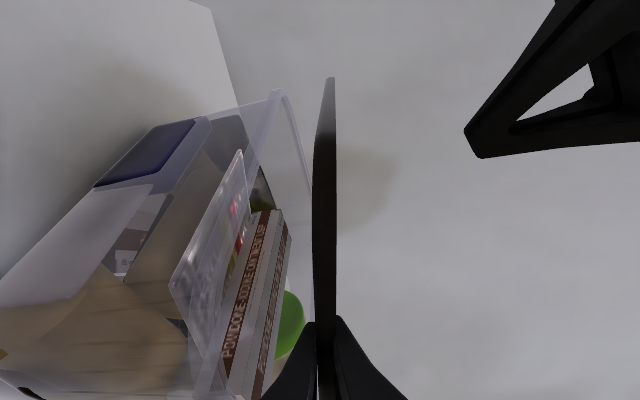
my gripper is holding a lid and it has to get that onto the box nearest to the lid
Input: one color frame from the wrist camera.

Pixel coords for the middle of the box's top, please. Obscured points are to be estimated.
(297, 241)

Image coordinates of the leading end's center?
(324, 210)

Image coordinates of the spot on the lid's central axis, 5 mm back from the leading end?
(332, 210)

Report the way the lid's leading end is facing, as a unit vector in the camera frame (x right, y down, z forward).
[-1.00, 0.00, 0.05]

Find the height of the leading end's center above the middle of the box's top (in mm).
16.3 mm

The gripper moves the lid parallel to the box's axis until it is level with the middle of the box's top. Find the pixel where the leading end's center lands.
(297, 213)

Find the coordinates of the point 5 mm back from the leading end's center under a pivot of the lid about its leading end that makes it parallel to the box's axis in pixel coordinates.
(332, 208)

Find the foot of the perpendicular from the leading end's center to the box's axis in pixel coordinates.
(326, 237)

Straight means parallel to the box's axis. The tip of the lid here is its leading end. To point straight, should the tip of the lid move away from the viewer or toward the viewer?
away

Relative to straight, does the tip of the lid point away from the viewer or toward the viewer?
toward

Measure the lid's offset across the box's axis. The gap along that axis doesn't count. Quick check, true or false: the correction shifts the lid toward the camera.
True

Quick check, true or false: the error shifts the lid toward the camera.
False

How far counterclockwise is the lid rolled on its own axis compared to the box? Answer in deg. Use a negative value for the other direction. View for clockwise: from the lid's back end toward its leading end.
-11

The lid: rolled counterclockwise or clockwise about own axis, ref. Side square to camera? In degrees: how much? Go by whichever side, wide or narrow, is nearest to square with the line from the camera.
Counterclockwise, 31°

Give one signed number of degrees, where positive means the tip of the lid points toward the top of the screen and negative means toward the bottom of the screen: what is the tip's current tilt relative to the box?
7

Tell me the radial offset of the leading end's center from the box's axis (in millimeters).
18.2 mm
